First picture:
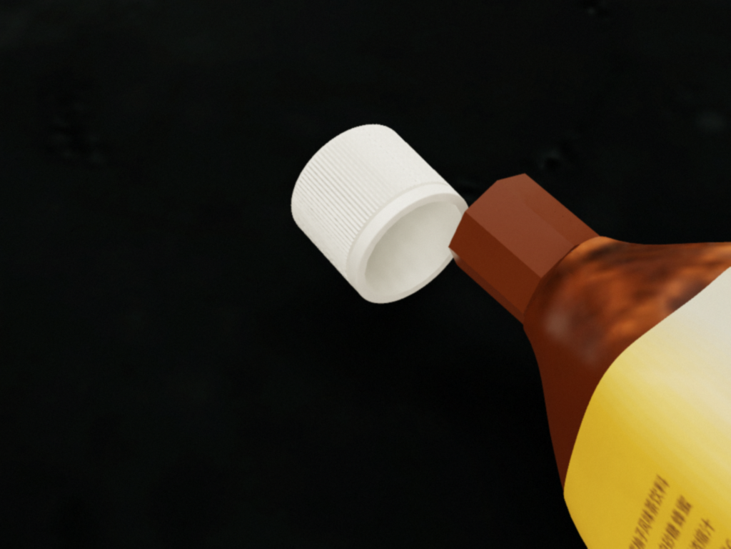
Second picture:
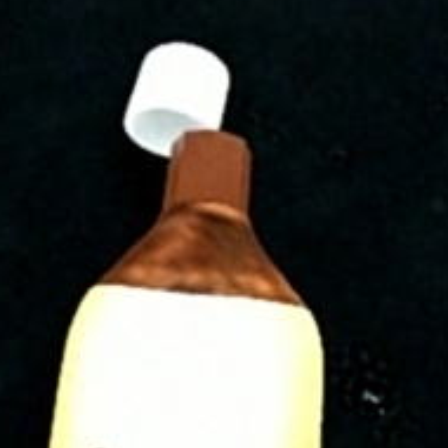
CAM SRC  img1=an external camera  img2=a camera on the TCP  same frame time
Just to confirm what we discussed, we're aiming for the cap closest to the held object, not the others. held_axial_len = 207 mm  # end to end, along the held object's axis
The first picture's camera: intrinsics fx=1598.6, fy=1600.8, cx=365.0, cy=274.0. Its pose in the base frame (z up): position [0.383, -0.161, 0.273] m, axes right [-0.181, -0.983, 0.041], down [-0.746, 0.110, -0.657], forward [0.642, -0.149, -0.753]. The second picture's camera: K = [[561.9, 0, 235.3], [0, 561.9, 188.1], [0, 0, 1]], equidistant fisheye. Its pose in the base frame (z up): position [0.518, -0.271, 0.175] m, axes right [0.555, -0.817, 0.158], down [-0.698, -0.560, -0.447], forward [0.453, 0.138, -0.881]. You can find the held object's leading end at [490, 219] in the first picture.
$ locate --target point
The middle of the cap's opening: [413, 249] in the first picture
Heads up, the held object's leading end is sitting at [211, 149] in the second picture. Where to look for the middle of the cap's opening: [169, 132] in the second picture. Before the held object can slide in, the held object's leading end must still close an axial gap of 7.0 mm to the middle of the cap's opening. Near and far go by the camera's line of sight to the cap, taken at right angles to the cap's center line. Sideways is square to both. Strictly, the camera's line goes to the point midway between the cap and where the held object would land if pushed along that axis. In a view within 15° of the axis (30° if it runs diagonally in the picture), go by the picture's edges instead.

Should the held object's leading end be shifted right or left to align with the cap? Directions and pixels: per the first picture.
Left
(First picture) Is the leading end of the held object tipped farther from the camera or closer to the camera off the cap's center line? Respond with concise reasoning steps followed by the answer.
If it were straight, the held object would be seen about 60° from end-on
It's seen about 65° from end-on
Its rear end leans 65 - 60 = 5° farther from the camera, so its leading end points closer to the camera
So: Closer
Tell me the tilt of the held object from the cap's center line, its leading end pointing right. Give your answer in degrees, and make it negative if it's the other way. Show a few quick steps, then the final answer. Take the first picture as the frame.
Leading end at [490, 219]
50 mm back along its center line: [670, 375]
If it were straight, that would be at [654, 380]
The difference has a component of 15.7 px right
At about 5.31 px/mm, that's 15.7 / 5.31 = 3.0 mm
Its rear end leans asin(3.0 / 50) = 3° that way, so its leading end points left
So: -3
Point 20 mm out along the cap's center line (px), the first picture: [473, 310]
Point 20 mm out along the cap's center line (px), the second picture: [154, 188]
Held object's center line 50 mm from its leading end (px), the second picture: [194, 318]
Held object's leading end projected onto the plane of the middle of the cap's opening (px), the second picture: [215, 130]
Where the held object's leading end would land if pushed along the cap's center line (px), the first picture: [469, 198]
